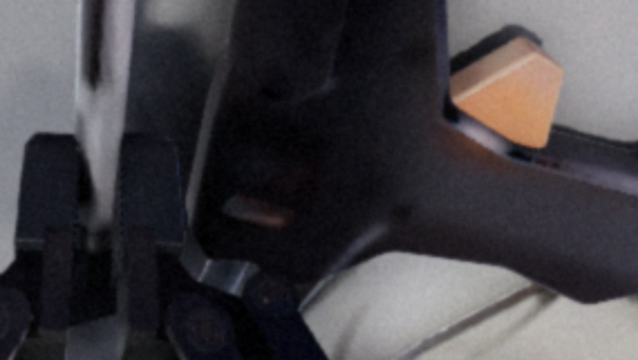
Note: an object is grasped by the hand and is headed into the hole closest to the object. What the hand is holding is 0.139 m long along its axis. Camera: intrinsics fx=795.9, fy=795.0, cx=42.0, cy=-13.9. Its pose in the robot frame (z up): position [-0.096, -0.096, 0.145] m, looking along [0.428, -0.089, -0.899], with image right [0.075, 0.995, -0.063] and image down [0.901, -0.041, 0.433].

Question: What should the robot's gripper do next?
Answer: Tilt the object's tail end 7.6° nearer to the camera, pivoting on its leading end. Shift the object 1.6 mm to the right and 3.1 mm nearer to the camera. Then push it straight in.
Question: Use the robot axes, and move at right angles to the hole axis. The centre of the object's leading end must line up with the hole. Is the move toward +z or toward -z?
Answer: +z
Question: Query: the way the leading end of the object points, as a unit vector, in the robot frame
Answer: [0.97, -0.08, -0.23]
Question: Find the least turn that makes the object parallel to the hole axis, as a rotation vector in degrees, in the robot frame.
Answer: [1, 8, 1]
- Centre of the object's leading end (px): (92, 239)
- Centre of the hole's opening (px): (99, 271)
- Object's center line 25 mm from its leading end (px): (97, 150)
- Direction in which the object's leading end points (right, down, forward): [0.01, 0.78, 0.63]
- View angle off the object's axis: 33.4°
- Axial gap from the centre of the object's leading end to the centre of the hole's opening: 6.3 mm
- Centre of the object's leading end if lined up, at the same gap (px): (100, 256)
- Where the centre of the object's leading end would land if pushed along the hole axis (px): (92, 255)
